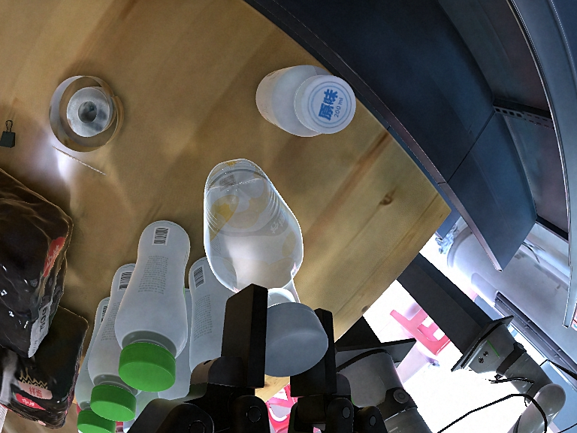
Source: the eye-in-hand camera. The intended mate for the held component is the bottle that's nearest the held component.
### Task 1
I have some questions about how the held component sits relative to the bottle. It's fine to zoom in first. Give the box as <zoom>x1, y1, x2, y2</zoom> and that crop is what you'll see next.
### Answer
<zoom>170, 180, 360, 370</zoom>
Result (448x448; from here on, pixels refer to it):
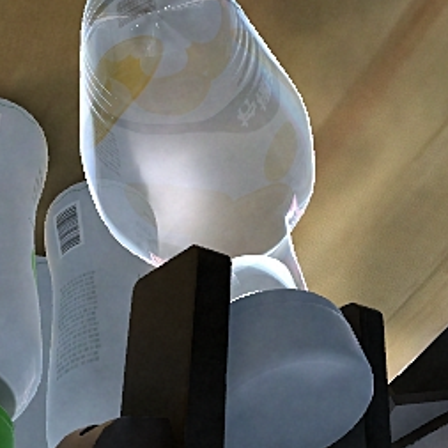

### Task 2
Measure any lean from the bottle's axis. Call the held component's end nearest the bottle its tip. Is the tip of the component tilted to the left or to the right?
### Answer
The tip is tilted to the left.

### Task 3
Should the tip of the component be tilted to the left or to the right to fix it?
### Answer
The tip should be tilted to the right.

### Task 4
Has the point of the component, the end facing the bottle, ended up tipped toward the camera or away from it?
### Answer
Away from it

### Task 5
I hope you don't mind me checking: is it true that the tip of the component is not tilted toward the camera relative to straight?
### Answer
Yes

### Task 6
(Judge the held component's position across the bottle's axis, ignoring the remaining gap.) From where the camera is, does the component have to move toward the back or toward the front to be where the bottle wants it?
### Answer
back
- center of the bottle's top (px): [258, 330]
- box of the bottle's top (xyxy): [199, 286, 315, 370]
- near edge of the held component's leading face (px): [244, 294]
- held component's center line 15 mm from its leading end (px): [291, 416]
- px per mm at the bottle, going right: 4.9
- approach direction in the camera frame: [-0.27, -0.43, 0.86]
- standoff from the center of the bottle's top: 0.017 m
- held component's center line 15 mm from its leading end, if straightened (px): [289, 418]
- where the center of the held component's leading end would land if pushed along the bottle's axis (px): [242, 288]
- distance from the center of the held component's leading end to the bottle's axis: 0.013 m
